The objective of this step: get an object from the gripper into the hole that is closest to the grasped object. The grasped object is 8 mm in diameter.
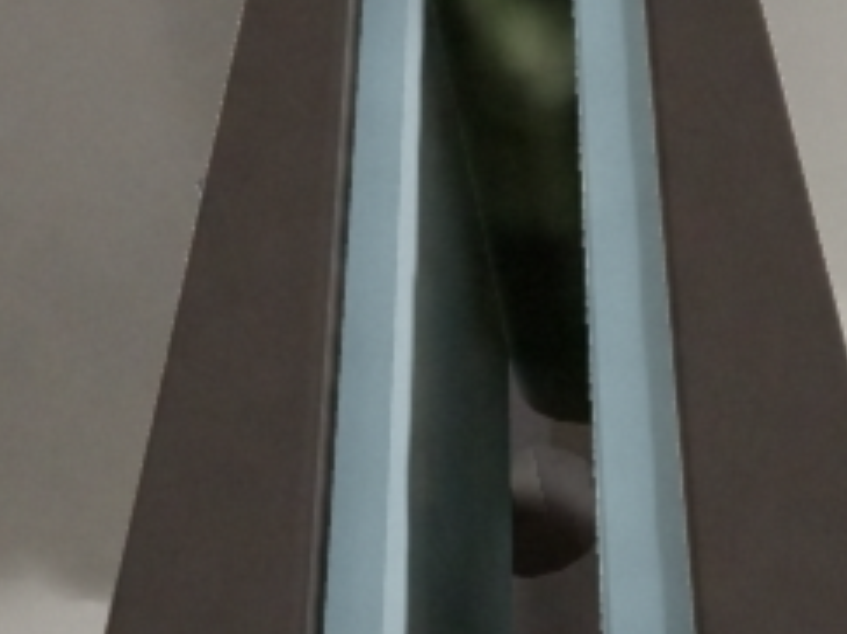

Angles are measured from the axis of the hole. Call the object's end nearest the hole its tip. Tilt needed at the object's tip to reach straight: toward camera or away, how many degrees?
Away, 8°

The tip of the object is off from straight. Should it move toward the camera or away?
away

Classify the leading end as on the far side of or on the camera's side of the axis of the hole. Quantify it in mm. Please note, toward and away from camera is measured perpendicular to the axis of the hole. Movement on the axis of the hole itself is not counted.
1.7 mm to the far side

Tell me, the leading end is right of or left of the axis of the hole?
right
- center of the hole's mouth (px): [531, 509]
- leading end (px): [589, 393]
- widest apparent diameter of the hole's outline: 156 px
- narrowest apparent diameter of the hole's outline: 128 px
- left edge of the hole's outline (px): [455, 526]
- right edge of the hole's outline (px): [608, 493]
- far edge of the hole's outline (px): [520, 447]
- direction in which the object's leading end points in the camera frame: [0.12, 0.77, 0.62]
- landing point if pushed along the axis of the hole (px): [603, 471]
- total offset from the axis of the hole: 5.1 mm
